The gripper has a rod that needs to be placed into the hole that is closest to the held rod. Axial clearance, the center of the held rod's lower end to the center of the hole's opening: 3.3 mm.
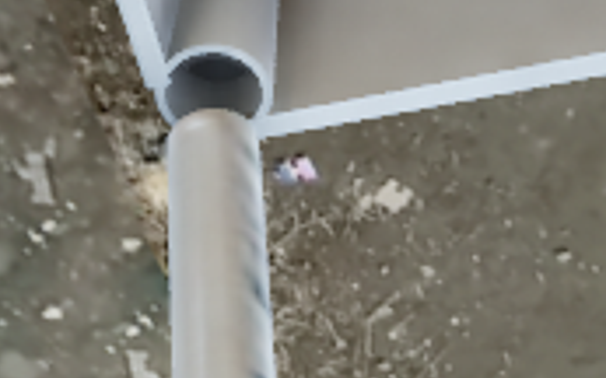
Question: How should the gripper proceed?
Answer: Tilt the rod's back end 6 degrees left and 7 degrees to the near side, pivoting on its leading end. Move the rod 0.6 mm left and 6.6 mm to the near side. Then guide it straight in.
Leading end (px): (212, 141)
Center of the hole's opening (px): (213, 94)
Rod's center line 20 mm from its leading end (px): (217, 234)
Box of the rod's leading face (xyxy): [167, 107, 258, 174]
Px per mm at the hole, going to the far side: 5.3
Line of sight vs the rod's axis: 43 degrees
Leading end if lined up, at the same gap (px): (212, 106)
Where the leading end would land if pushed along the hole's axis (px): (214, 129)
